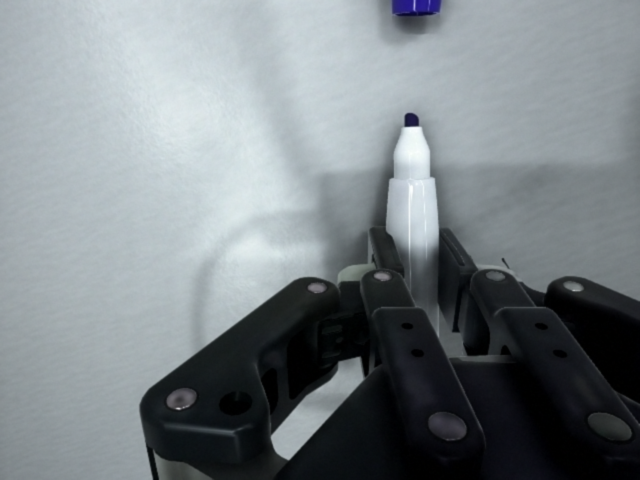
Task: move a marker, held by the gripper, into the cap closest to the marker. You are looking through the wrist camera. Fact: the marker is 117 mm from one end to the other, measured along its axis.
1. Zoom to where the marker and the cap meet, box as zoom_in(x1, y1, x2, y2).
zoom_in(310, 0, 600, 290)
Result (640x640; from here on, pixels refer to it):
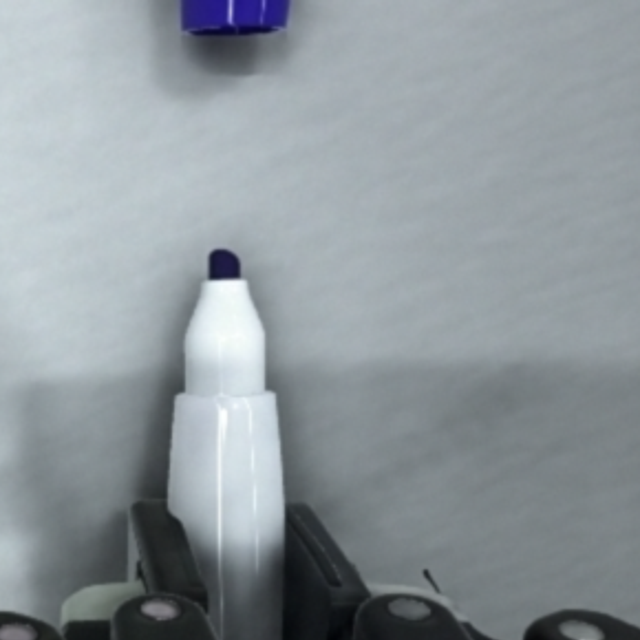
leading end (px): (221, 249)
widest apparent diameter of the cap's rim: 92 px
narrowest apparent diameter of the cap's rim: 8 px
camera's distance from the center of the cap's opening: 16.2 cm
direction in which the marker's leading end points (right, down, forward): [-0.04, -0.98, -0.17]
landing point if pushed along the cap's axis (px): (233, 32)

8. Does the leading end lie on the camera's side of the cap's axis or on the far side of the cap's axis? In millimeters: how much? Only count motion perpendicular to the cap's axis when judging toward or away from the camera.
Unclear from this view: probably between 9 mm to the camera's side and 5 mm to the far side. A closer look or another angle would help.

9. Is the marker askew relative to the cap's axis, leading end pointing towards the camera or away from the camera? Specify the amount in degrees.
away, 10°

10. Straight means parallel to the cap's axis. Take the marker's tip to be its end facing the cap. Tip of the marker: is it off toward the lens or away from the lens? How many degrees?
Away from the lens, 10°

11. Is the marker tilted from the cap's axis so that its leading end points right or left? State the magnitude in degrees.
left, 3°
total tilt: 11°
